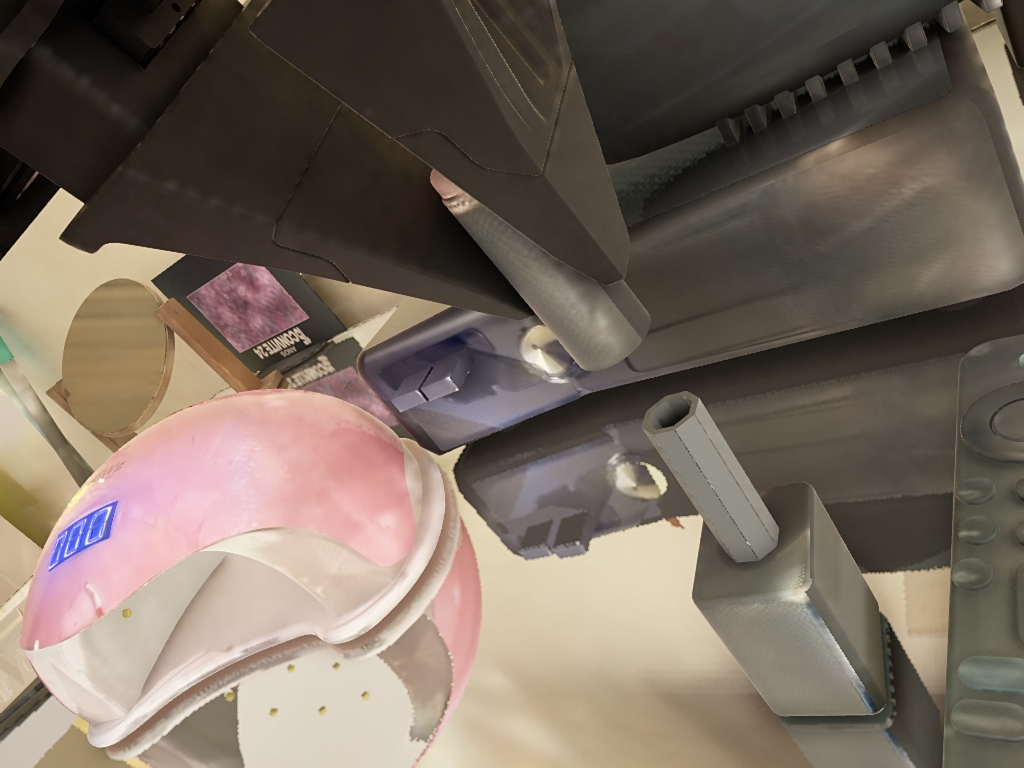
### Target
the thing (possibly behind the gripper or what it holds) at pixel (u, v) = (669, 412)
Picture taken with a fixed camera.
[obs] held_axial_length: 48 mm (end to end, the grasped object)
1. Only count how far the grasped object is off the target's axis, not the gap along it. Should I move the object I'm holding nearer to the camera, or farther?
I should move it nearer.
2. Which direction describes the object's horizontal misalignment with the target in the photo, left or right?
Left
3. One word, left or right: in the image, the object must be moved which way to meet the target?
right
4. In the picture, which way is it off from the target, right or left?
left
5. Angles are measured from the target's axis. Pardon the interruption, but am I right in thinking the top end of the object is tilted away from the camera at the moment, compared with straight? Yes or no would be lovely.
No
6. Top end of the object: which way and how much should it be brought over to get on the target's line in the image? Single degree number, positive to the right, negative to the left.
5°
